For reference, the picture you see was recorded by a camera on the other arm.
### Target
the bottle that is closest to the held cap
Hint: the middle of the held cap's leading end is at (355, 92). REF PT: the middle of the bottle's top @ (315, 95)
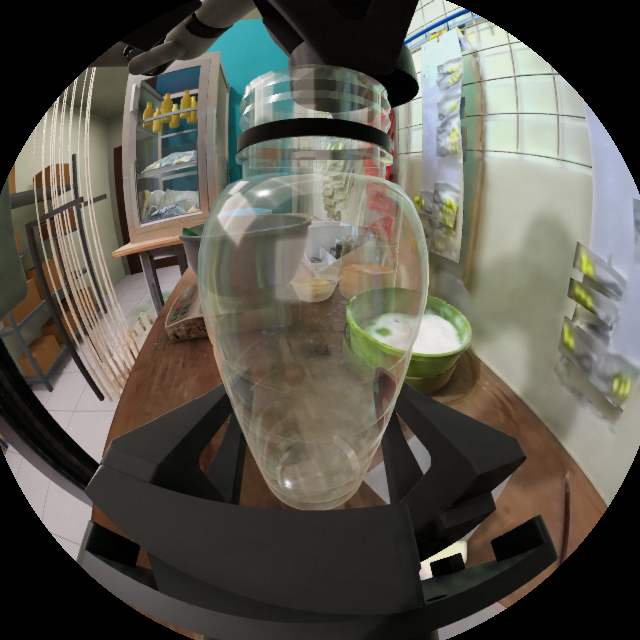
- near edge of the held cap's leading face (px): (360, 61)
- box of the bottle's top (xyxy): [243, 64, 387, 114]
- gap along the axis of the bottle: 6 mm
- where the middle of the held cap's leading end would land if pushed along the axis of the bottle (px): (355, 109)
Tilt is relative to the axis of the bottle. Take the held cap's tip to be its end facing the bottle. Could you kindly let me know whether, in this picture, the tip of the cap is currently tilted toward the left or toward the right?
The tip is tilted toward the right.
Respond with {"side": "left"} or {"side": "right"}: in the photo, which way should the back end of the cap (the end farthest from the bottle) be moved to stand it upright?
{"side": "right"}
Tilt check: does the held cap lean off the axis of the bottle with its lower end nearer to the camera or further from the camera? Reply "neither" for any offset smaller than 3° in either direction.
nearer
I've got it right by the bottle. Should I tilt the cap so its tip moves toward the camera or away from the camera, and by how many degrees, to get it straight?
Tip away from the camera, 3.7°
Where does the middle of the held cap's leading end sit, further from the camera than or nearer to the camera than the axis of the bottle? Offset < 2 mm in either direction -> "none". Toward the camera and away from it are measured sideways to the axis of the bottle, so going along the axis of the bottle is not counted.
further
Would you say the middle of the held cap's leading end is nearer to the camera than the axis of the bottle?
no
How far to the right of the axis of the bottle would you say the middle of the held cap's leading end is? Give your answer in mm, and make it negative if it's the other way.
11
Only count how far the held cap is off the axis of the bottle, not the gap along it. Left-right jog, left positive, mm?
11 mm
